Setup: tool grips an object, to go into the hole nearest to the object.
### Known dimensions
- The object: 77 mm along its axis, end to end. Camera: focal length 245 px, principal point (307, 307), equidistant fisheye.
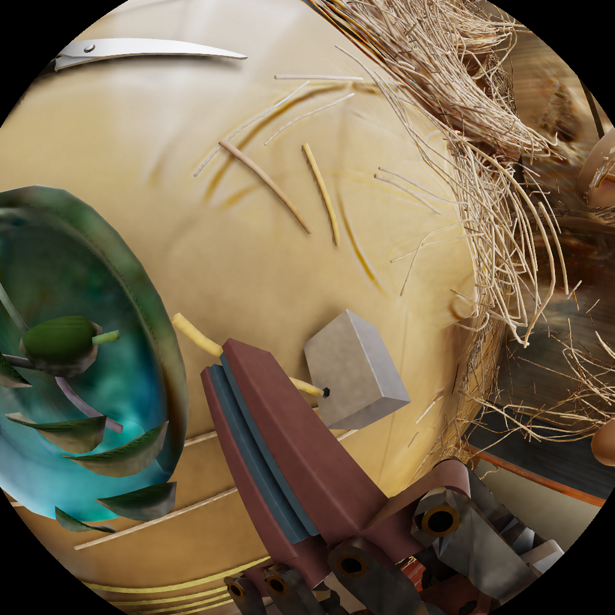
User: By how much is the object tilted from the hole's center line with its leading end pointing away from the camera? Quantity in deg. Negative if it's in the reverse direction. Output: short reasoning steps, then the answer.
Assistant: If it were straight, the object would be seen about 44° from end-on
It's seen about 40° from end-on
Its back end leans 44 - 40 = 4° nearer to the camera, so its leading end points further from the camera
Answer: 4

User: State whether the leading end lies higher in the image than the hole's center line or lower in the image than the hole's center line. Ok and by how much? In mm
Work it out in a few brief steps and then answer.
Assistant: Leading end at (321, 393), hole at (325, 392)
Gap along the axis ≈ 0.4 mm
Pushed straight in, it lands at (321, 393)
Its miss has a component of 1.7 px toward the bottom of the picture
Scale that way ≈ 2.03 px/mm
Offset = 1.7 / 2.03 = 0.8 mm
Answer: lower, 0.8 mm

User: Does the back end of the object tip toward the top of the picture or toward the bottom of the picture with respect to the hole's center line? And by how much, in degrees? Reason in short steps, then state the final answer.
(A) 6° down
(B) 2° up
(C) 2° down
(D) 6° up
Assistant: Leading end at (321, 393)
50 mm back along its center line: (237, 357)
If it were straight, that would be at (228, 370)
The difference has a component of 15.3 px toward the top of the picture
At about 2.73 px/mm, that's 15.3 / 2.73 = 5.6 mm
Its back end leans asin(5.6 / 50) = 6° that way, so its leading end points toward the bottom of the picture
Answer: D

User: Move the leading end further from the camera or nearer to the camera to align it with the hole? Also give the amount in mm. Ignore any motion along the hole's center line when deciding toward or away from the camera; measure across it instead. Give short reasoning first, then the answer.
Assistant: Leading end at (321, 393), hole at (325, 392)
Gap along the axis ≈ 0.4 mm
Pushed straight in, it lands at (321, 393)
Its miss has a component of 4.1 px further from the camera
Scale that way ≈ 1.51 px/mm
Offset = 4.1 / 1.51 = 2.7 mm
Answer: nearer, 2.7 mm
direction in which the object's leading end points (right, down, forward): [0.63, 0.48, 0.61]
